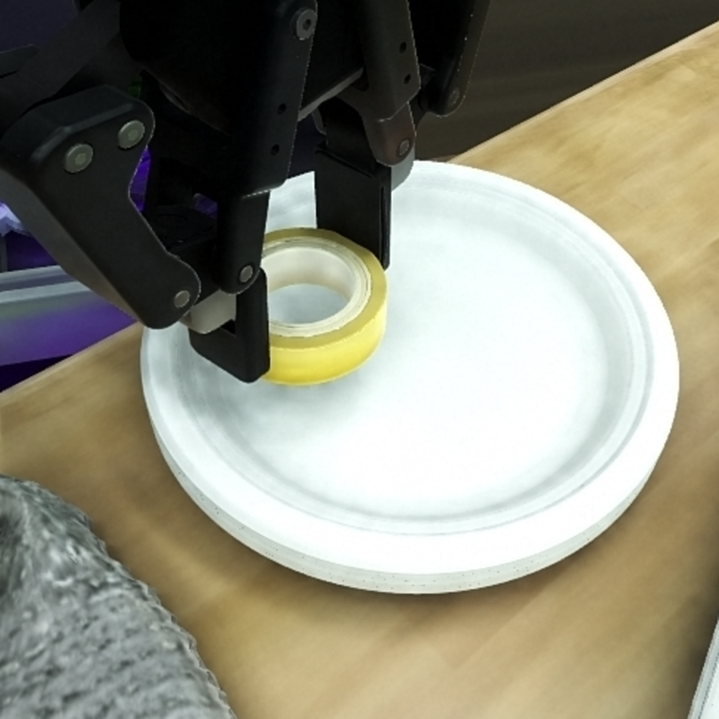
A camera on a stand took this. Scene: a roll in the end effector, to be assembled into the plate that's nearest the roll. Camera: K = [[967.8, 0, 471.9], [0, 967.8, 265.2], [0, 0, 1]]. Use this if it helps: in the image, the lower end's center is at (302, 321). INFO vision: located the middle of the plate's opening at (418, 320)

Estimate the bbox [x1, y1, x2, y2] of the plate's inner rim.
[170, 169, 654, 534]

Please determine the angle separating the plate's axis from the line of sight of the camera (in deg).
42

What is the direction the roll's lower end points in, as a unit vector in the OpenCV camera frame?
[-0.09, 0.72, 0.69]

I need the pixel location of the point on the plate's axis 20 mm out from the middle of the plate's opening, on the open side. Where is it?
(422, 271)

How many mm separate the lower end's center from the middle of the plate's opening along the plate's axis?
9.2 mm

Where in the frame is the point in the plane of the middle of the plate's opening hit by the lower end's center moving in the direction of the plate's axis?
(303, 343)

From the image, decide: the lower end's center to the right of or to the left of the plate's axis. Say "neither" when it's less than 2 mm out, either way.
left

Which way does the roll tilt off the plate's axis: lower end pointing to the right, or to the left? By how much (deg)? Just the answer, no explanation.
1° right

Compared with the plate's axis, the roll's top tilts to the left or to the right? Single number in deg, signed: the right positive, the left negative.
-1

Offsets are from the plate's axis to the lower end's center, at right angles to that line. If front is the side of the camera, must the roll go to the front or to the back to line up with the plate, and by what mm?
To the back, 9.6 mm.

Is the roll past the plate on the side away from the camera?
No
